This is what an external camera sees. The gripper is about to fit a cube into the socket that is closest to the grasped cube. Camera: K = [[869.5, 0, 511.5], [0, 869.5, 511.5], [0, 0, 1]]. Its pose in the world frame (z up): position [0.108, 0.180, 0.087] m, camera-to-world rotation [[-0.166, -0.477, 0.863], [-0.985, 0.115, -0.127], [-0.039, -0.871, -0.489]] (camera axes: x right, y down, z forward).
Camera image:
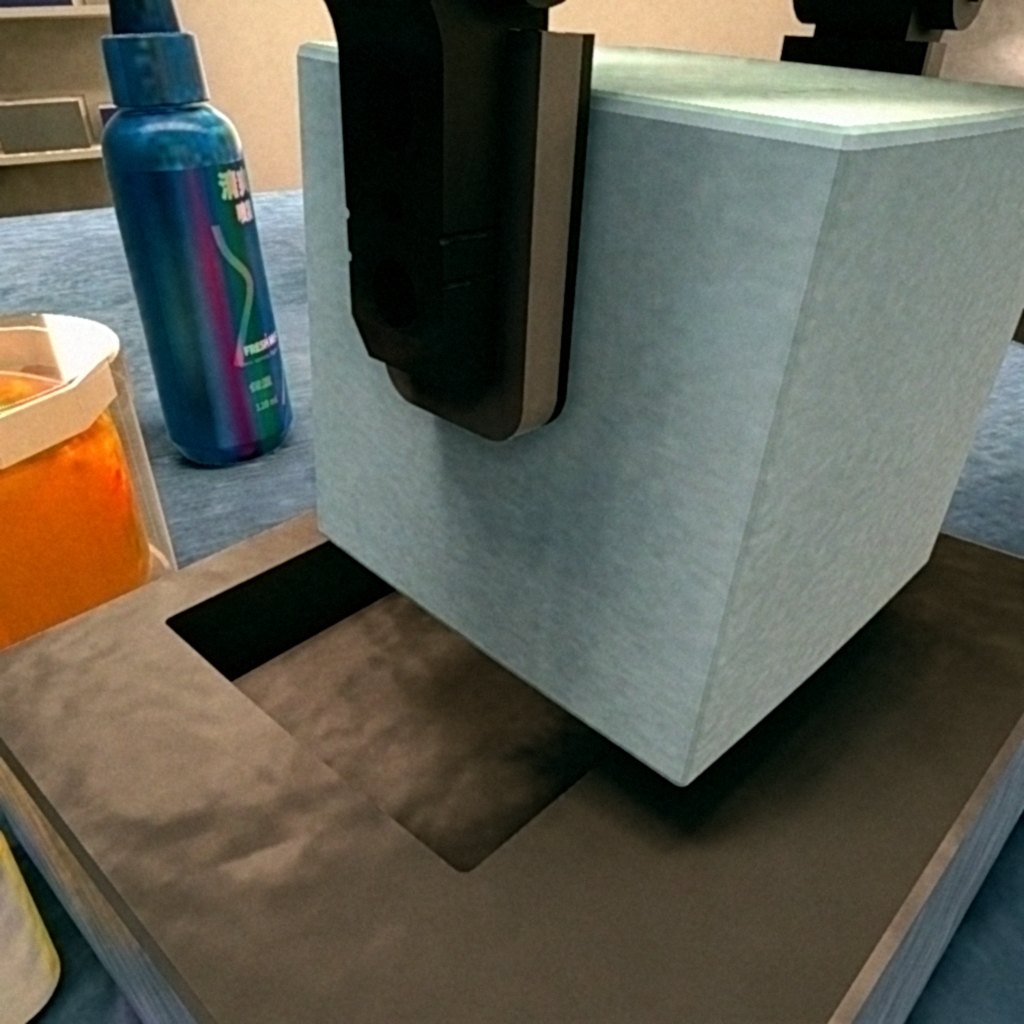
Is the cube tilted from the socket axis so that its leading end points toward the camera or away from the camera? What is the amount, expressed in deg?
away, 1°
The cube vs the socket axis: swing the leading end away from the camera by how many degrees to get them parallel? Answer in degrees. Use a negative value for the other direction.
-1
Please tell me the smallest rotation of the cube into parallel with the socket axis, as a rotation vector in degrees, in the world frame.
[-6, 2, 0]
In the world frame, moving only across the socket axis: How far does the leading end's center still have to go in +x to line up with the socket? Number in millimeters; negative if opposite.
+7.4
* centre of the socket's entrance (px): (471, 610)
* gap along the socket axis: 12.8 mm
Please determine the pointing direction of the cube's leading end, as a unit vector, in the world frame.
[0.04, 0.10, -0.99]
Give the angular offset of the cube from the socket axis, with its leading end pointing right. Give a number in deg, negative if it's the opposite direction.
-6
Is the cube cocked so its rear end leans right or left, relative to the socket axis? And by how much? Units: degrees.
right, 6°
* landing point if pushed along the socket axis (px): (623, 616)
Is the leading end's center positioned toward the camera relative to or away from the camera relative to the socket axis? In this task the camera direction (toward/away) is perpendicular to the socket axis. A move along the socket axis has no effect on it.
toward
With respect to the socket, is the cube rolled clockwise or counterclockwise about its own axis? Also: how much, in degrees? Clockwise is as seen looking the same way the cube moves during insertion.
clockwise, 1°
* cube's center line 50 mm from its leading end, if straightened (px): (634, 233)
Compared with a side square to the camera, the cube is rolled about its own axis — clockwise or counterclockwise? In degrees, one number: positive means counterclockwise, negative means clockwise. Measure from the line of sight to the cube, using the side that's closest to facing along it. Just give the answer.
-33
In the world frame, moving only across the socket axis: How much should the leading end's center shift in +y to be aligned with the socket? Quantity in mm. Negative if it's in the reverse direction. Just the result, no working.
+25.0
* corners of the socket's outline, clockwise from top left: (156, 623), (474, 469), (786, 596), (465, 880)
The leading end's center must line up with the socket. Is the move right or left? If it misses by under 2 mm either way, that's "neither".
left
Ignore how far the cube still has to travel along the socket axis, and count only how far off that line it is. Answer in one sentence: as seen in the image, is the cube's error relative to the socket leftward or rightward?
Its error is rightward.
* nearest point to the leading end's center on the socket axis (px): (466, 546)
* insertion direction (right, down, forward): [0.04, 0.87, 0.49]
